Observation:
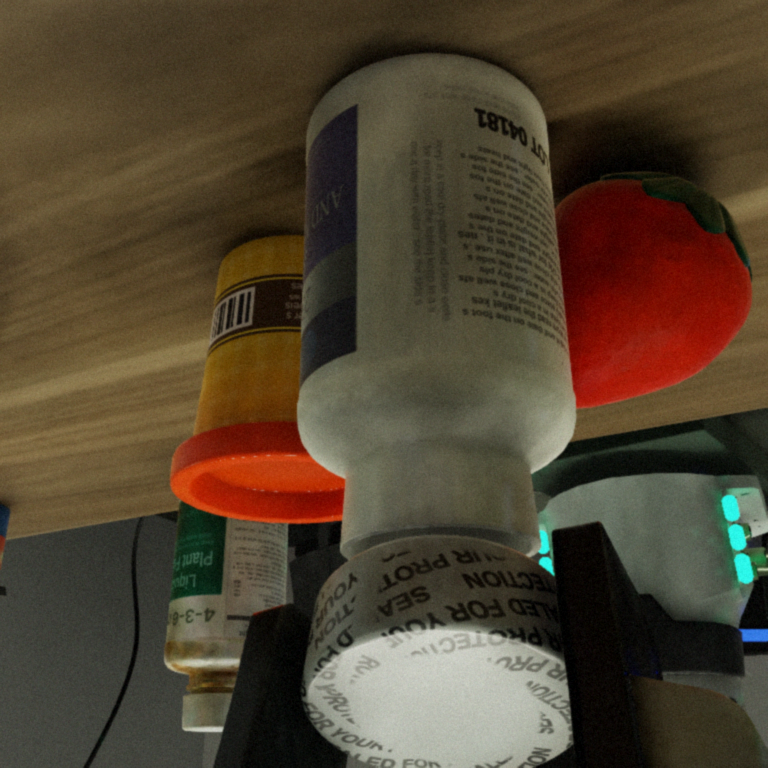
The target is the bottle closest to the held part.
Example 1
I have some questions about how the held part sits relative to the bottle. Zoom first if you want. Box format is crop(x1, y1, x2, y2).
crop(280, 398, 650, 768)
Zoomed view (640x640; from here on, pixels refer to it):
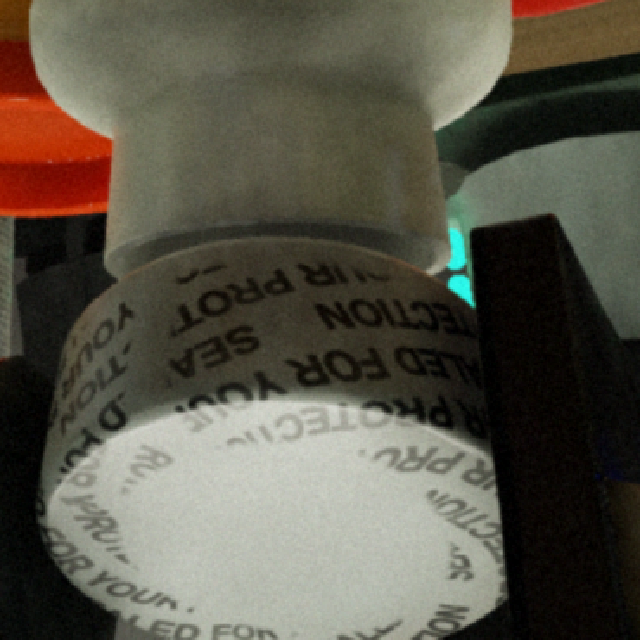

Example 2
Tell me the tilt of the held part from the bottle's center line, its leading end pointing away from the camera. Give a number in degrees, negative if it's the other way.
26.7

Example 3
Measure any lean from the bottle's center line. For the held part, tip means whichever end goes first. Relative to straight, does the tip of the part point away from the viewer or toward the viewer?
away

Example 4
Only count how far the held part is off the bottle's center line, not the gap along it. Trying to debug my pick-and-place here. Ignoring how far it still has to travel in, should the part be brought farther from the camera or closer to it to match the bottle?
Farther

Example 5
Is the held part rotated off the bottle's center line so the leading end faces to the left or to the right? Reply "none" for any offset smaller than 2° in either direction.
none

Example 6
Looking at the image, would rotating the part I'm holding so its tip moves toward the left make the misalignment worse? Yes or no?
No

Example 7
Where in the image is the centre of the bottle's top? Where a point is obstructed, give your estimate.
(277, 265)

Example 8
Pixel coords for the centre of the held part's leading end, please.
(280, 372)

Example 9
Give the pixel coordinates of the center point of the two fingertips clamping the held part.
(285, 337)

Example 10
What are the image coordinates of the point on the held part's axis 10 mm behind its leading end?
(280, 473)

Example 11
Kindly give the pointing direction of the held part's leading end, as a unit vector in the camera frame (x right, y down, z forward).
[0.05, -0.63, 0.77]

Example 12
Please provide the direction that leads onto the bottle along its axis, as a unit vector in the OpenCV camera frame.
[-0.01, -0.91, 0.41]

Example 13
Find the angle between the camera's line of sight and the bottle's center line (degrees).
76.3

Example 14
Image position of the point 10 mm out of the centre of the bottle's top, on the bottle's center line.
(280, 376)

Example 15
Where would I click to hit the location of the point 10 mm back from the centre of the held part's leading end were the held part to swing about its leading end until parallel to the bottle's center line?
(284, 492)

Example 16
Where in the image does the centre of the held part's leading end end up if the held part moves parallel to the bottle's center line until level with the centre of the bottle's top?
(276, 259)

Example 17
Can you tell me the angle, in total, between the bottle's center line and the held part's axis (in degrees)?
26.8
